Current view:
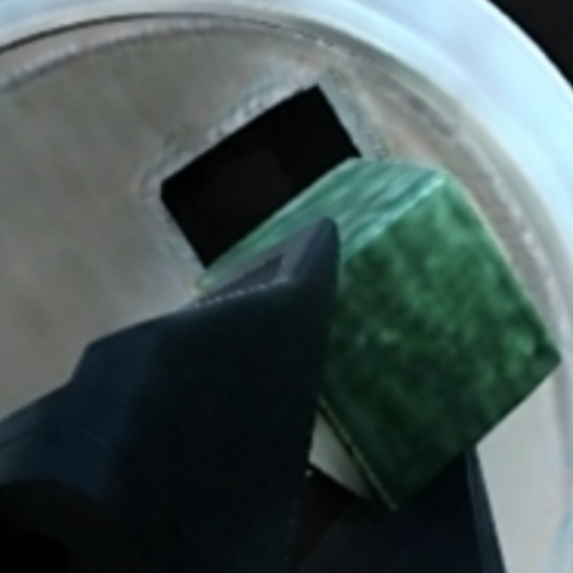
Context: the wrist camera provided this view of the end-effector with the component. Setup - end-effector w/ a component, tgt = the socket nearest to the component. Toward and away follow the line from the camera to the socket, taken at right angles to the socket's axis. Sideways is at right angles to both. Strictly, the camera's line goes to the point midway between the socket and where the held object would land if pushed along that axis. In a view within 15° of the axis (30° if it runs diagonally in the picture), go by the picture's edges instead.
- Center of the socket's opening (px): [303, 220]
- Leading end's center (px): [326, 302]
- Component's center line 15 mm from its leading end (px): [372, 320]
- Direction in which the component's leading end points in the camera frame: [-0.38, 0.09, 0.92]
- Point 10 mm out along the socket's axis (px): [328, 228]
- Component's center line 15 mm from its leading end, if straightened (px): [373, 323]
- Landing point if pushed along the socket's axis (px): [269, 278]
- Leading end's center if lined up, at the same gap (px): [363, 238]
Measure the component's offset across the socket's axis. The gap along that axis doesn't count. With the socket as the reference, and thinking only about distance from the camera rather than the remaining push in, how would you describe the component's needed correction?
Further from the camera
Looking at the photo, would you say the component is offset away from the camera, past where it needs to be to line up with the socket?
No
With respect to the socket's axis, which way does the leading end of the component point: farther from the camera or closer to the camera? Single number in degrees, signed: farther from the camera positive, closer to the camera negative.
1.0
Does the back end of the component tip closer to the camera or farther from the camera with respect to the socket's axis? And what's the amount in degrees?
1.0° closer
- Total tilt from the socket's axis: 1.3°
